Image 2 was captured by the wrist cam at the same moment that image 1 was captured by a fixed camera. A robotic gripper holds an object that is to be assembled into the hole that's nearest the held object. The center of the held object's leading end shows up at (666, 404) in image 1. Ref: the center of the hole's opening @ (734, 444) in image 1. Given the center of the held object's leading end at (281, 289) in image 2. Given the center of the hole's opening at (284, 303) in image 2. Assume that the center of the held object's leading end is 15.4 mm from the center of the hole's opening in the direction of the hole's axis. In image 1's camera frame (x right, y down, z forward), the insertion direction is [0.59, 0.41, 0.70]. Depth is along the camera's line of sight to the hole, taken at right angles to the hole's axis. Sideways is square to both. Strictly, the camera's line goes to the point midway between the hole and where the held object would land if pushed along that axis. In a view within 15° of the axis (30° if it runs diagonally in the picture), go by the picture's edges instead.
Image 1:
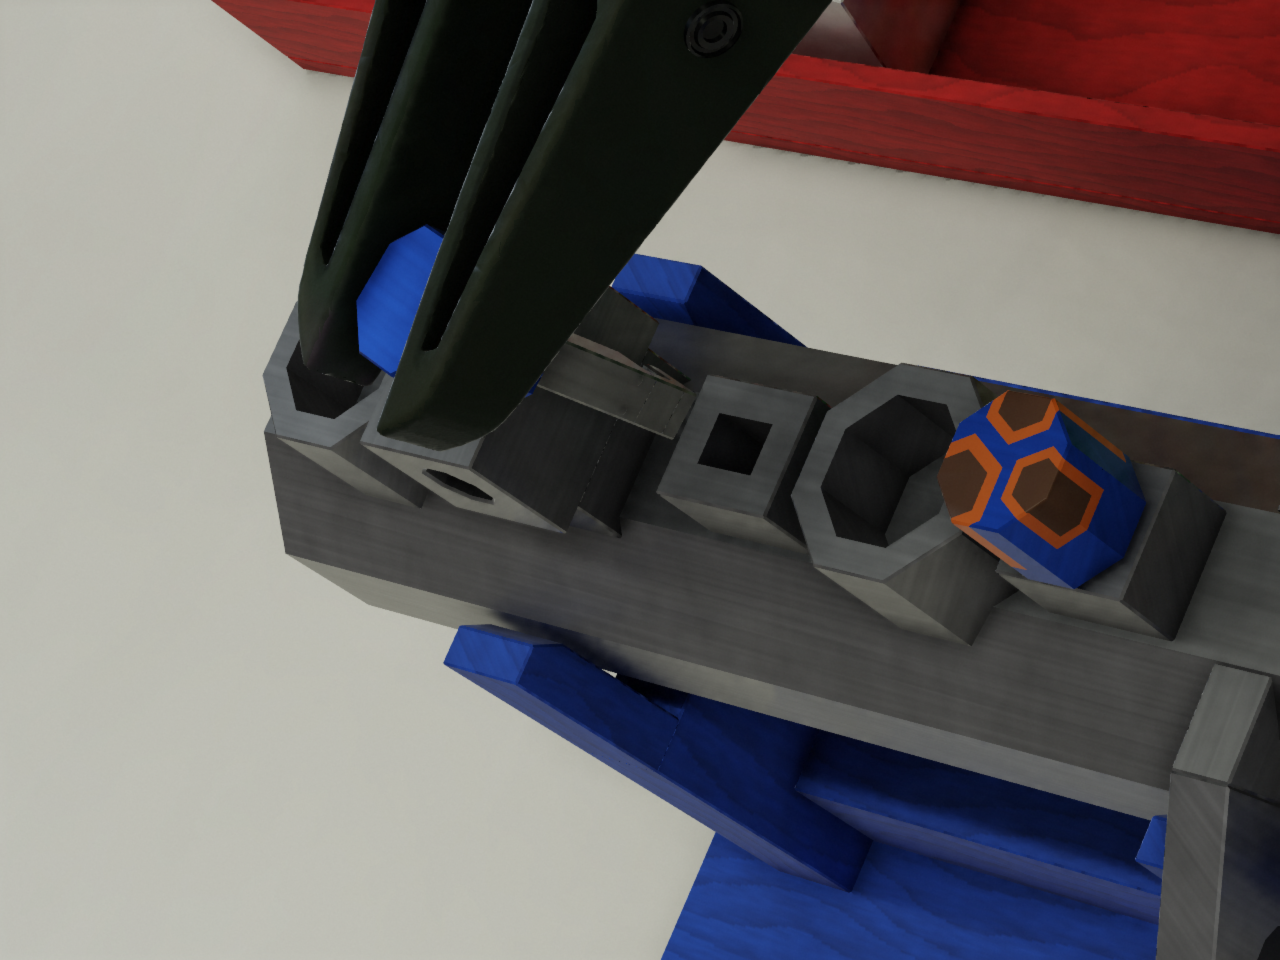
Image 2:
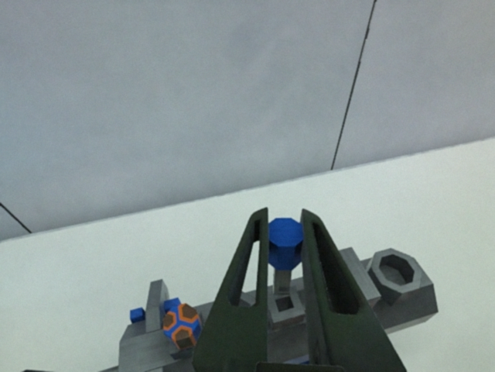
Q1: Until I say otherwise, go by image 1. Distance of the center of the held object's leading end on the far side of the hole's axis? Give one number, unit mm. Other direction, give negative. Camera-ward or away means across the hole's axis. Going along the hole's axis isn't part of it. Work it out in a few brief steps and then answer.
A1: Image 1: leading end at (666, 404), hole at (734, 444)
Image 2: leading end at (281, 289), hole at (284, 303)
Let g be the gap along the axis, d the offset away from image 1's camera, and s the offset downward in image 1
s ≈ 1.0 mm
In image 1 it looks 9.1 mm out along the axis: 0.71 g + 0.71 d = 9.1
In image 2 it looks -2.8 mm across the axis (right is positive): 0.97 d - 0.22 s = -2.8
Solving: g = 15.5 mm, d = -2.7 mm
=> -2.7

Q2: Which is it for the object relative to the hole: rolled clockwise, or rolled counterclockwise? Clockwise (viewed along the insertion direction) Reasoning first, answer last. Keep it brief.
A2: Across its leading end, its midline runs from (654, 427) to (678, 381)
Matched to the hole, that would run from (658, 429) to (673, 379)
So it's rolled about 16° clockwise
=> Clockwise

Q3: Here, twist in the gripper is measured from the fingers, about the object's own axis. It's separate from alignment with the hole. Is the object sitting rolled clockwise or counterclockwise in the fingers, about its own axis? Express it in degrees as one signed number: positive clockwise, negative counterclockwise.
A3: -3

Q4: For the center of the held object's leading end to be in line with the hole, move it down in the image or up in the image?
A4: Up

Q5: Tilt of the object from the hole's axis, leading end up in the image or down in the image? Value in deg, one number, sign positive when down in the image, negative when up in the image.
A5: -10

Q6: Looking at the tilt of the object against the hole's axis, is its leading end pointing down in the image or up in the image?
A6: Up
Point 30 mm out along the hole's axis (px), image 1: (583, 333)
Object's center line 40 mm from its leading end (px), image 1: (421, 305)
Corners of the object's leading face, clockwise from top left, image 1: (658, 367), (699, 395), (674, 441), (634, 413)
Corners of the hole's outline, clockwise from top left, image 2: (274, 299), (289, 295), (294, 307), (278, 312)
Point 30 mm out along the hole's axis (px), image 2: (288, 278)
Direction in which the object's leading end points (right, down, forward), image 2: [0.03, 0.80, 0.60]
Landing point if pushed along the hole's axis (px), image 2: (279, 301)
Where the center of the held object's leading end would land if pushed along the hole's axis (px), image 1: (742, 459)

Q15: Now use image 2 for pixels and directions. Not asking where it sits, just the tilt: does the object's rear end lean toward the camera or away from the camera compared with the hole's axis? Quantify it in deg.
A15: Away, 10 degrees

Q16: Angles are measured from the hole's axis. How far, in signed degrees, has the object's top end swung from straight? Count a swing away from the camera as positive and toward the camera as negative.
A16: +10°
